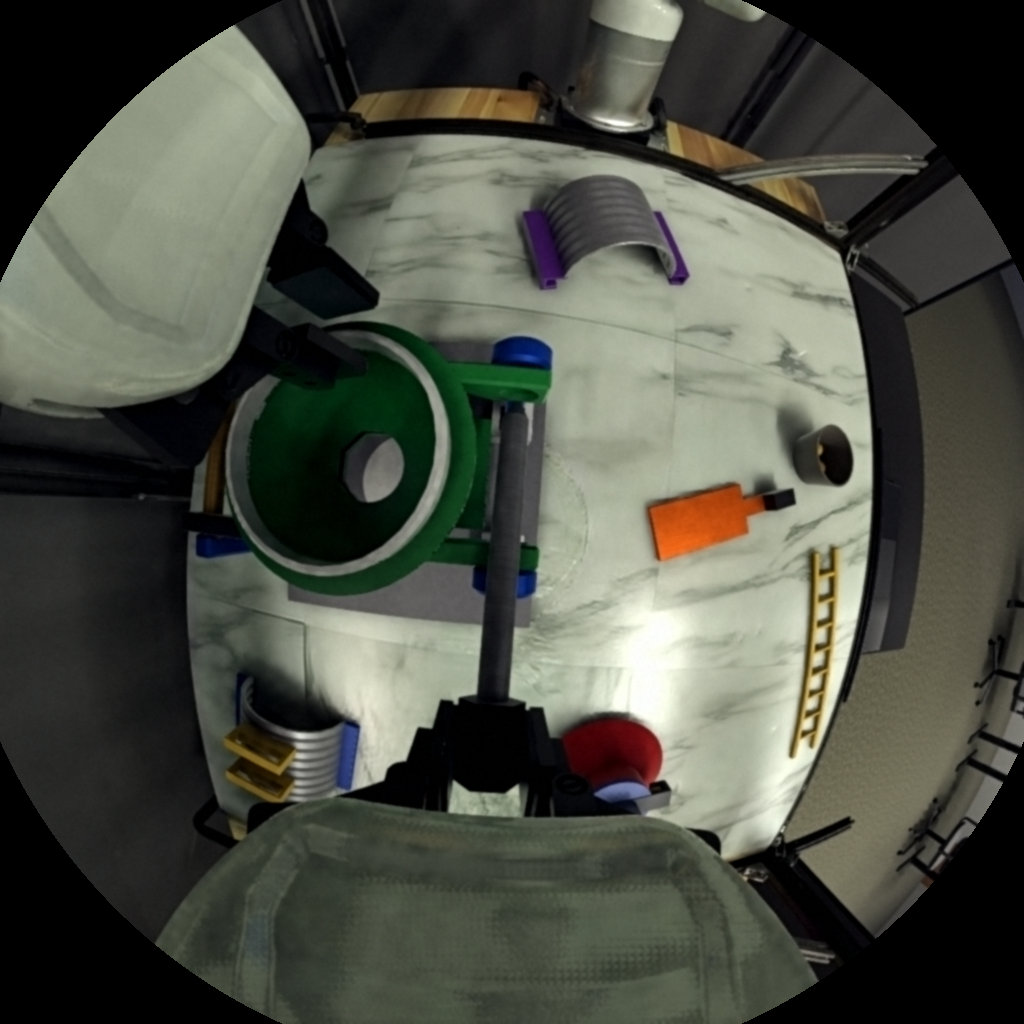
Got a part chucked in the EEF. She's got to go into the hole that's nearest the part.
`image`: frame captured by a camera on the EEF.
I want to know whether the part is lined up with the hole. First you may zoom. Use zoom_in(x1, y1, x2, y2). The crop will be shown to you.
zoom_in(430, 370, 550, 490)
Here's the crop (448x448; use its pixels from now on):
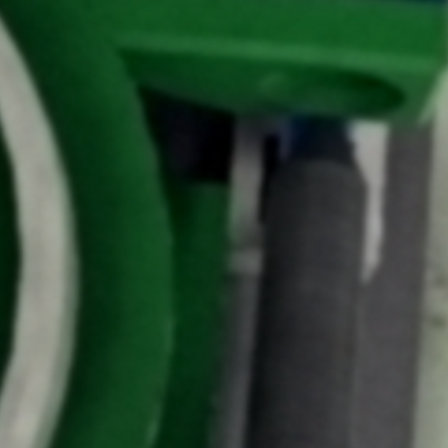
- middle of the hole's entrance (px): (333,92)
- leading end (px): (324,123)
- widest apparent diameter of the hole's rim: 133 px
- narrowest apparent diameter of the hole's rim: 41 px
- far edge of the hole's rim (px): (331,112)
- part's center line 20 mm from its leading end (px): (312,265)
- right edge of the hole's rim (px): (400,97)
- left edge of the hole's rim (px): (265,87)
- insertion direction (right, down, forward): [0.08, -1.00, 0.02]
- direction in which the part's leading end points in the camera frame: [0.08, -0.95, 0.31]
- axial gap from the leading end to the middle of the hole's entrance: 3.5 mm
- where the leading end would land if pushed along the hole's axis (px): (326,96)
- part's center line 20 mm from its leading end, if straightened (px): (311,282)
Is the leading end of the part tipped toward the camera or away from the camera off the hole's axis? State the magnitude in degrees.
17° away
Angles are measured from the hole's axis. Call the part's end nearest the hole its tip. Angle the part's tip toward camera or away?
toward
